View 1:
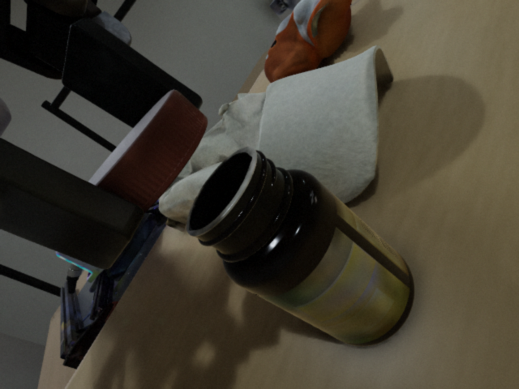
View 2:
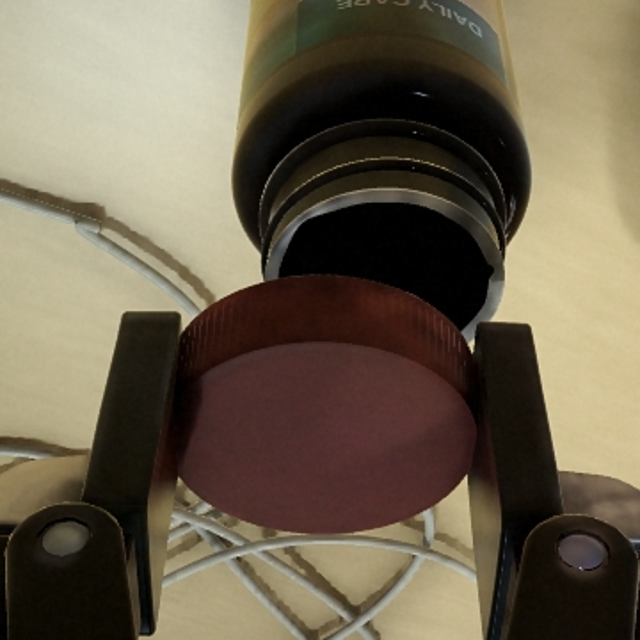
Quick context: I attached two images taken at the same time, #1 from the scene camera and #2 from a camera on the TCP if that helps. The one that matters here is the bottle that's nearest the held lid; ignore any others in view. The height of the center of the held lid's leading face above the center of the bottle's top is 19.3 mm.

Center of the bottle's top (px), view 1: (218, 188)
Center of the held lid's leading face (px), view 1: (157, 172)
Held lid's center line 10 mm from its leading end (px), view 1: (125, 148)
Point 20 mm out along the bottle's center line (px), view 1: (166, 151)
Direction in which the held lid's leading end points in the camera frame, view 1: [0.66, 0.58, 0.48]
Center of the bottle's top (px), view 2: (384, 286)
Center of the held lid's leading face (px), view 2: (322, 381)
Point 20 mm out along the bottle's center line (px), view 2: (387, 386)
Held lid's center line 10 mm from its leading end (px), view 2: (321, 441)
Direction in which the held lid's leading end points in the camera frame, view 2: [0.00, -0.68, 0.73]
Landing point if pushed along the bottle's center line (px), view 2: (324, 284)
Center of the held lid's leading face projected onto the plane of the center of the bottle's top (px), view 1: (211, 208)

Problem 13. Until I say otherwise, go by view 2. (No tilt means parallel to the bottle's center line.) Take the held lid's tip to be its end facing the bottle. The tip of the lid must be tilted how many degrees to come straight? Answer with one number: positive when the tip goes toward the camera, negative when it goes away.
-4°

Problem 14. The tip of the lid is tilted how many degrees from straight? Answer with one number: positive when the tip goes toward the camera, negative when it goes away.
+4°

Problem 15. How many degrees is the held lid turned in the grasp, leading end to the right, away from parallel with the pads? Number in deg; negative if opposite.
-1

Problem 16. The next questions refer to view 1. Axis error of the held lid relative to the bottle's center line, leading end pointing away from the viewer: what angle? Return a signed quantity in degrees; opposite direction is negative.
3

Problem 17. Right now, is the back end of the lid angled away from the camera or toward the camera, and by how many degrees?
Toward the camera, 3 degrees

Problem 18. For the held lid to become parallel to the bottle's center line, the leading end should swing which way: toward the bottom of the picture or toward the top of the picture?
Up
